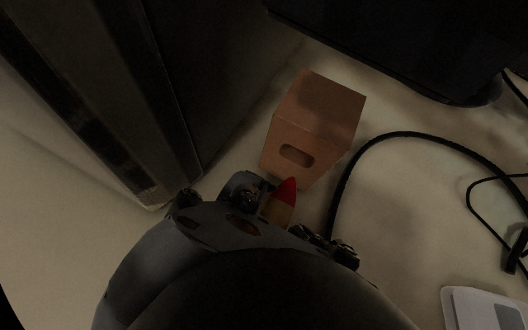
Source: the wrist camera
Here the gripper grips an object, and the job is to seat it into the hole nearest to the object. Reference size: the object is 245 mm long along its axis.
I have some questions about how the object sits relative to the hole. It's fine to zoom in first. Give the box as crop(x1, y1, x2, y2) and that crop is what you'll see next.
crop(250, 110, 370, 230)
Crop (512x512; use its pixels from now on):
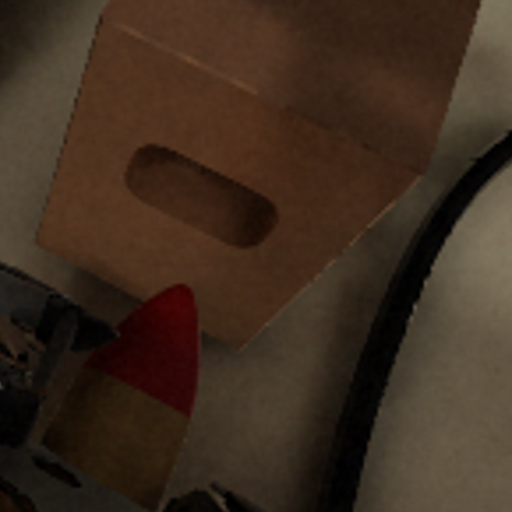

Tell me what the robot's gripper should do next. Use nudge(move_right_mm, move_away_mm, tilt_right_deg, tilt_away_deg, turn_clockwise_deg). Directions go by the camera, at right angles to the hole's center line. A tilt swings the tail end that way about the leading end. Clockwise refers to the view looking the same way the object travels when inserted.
nudge(-4.9, -15.7, 0, -6, 0)
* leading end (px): (184, 287)
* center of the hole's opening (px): (198, 198)
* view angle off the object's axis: 67°
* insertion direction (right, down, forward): [0.44, -0.77, 0.47]
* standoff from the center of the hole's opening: 1.0 cm
